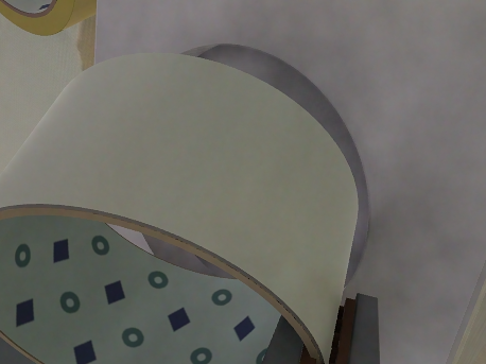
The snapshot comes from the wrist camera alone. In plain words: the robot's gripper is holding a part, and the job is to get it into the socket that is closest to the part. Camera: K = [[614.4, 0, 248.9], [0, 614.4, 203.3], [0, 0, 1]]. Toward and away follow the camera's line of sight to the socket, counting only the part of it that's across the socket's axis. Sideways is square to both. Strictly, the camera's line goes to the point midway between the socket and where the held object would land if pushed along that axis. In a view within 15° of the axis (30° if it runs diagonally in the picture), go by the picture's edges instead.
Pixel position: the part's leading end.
[199, 187]

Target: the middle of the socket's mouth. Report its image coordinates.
[232, 193]

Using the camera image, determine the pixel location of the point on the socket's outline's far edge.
[143, 236]

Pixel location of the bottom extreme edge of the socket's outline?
[296, 321]

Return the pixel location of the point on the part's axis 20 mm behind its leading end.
[173, 248]

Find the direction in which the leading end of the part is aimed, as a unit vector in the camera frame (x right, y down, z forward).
[0.26, -0.73, 0.64]

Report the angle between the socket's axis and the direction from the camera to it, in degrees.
39

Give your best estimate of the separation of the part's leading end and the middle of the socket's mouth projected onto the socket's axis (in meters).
0.0248

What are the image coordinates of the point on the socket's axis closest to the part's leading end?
[180, 220]

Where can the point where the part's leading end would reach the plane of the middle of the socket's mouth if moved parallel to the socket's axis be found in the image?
[251, 163]

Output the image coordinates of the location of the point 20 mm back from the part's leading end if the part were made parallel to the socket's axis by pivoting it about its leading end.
[147, 212]

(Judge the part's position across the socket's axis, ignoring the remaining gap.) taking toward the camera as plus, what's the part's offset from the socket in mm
+11.2 mm

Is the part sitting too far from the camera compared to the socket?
No

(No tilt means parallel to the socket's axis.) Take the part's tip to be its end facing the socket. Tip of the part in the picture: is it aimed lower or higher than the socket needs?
higher

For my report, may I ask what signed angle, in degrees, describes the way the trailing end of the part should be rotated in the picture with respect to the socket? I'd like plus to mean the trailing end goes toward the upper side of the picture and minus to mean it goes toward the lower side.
+30°
